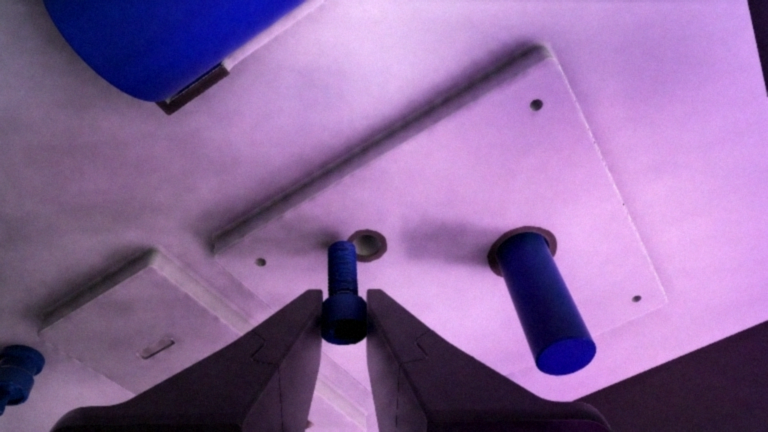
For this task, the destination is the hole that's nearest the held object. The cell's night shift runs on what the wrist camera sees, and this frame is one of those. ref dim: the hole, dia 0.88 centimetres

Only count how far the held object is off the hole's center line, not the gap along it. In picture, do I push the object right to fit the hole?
Yes

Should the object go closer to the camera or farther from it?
Farther

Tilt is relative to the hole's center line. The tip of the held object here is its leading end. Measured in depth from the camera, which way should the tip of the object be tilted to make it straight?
Away from the camera

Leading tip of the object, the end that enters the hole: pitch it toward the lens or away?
Away
